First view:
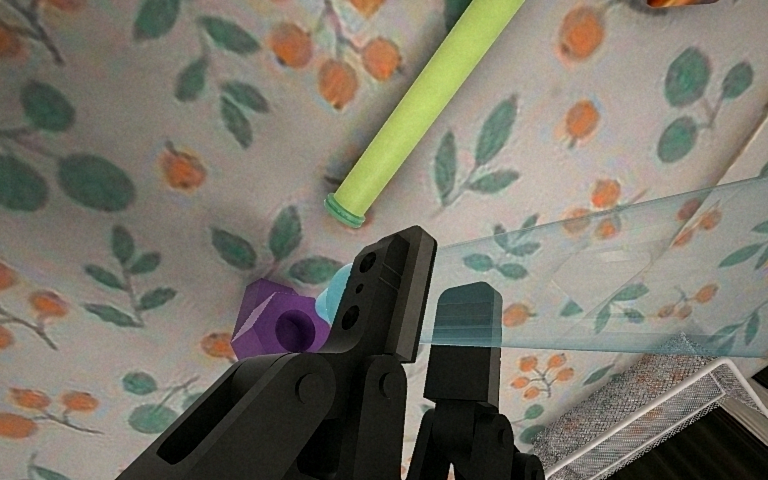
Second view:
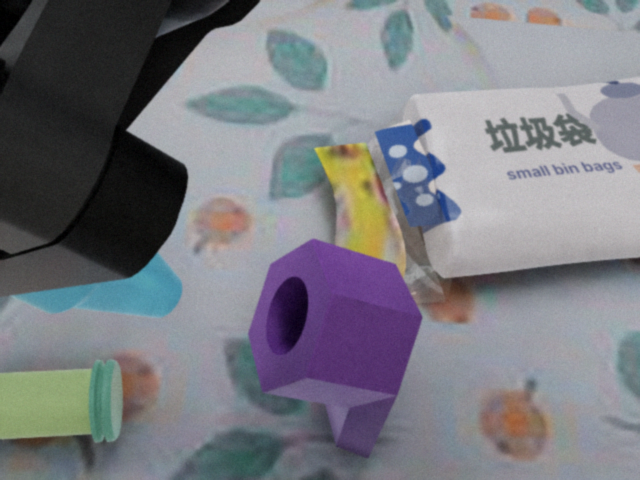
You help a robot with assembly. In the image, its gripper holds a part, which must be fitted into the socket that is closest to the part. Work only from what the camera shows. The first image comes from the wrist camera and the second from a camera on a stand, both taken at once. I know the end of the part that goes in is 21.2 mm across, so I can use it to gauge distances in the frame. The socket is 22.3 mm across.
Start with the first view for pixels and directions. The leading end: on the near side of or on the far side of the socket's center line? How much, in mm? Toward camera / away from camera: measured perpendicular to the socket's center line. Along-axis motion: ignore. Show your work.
The first view: leading end at [325, 305], socket at [296, 330]
The second view: leading end at [169, 298], socket at [286, 315]
Let g be the gap along the axis, d the offset away from the first view's camera, and s the offset downward in the first view
s ≈ -2.6 mm
In the first view it looks 15.9 mm out along the axis: 0.51 g + 0.86 d + 0.01 s = 15.9
In the second view it looks 29.5 mm out along the axis: 0.88 g + 0.48 d - 0.04 s = 29.5
Solving: g = 34.4 mm, d = -1.9 mm
=> Near side, 1.9 mm
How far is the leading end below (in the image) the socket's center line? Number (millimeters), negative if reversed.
-2.6
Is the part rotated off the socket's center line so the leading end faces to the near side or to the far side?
Far side
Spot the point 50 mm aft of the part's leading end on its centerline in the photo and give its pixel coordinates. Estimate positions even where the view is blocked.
[403, 298]
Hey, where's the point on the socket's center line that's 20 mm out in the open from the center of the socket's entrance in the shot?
[315, 318]
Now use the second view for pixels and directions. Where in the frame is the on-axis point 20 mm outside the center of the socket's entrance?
[221, 299]
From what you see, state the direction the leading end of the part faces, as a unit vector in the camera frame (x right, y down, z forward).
[0.67, 0.47, 0.58]
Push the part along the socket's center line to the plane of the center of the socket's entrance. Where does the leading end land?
[287, 326]
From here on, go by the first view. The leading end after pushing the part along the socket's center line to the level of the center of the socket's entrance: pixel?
[290, 328]
